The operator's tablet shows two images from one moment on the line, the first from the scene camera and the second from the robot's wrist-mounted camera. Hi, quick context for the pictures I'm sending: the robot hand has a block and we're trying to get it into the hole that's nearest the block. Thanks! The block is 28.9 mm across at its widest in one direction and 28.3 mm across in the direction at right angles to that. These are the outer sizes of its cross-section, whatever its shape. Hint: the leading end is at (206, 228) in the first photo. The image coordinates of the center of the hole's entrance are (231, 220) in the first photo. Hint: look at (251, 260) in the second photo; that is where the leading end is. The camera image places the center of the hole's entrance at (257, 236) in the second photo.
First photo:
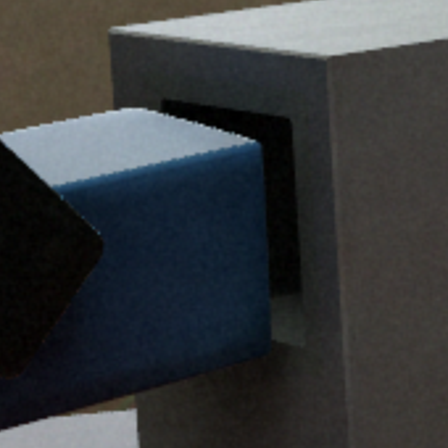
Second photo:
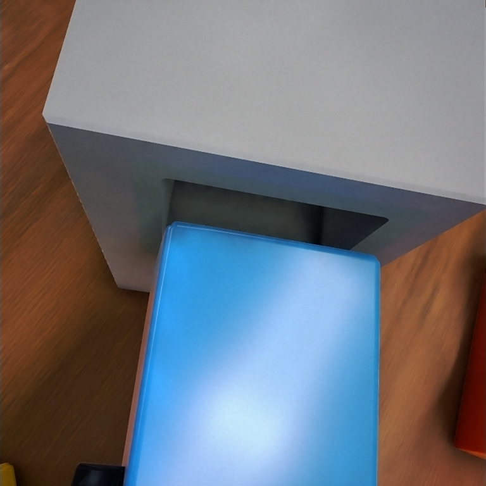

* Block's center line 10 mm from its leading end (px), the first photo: (143, 244)
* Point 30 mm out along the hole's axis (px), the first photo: (35, 257)
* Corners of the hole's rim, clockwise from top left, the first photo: (160, 98), (291, 117), (305, 347), (175, 317)
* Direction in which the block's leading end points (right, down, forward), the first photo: [0.72, -0.20, 0.66]
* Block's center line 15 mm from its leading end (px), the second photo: (241, 361)
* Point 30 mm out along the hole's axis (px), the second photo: (233, 445)
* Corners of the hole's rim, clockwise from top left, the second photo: (161, 177), (392, 218), (318, 273), (161, 248)
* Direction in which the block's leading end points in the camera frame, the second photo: [0.10, -0.96, 0.28]
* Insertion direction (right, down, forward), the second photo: [0.12, -0.94, 0.32]
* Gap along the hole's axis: 4 mm
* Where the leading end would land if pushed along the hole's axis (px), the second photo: (254, 236)
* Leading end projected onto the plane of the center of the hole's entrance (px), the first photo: (230, 224)
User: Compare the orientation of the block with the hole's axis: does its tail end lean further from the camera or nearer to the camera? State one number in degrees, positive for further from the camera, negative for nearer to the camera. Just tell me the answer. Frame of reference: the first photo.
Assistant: -1
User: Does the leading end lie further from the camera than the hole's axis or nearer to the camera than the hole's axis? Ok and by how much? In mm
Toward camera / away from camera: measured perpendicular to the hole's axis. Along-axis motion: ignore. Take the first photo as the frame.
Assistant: 0 mm
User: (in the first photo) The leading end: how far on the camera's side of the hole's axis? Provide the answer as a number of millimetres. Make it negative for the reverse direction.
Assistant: 0
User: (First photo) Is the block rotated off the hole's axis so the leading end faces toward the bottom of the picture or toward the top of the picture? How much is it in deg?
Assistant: 3° up
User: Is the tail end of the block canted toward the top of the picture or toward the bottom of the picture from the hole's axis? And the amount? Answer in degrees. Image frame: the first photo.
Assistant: 3° down
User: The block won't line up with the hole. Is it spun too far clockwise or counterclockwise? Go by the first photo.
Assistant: It's spun 5° too far clockwise.
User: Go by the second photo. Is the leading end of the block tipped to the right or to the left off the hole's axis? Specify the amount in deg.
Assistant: 1° left
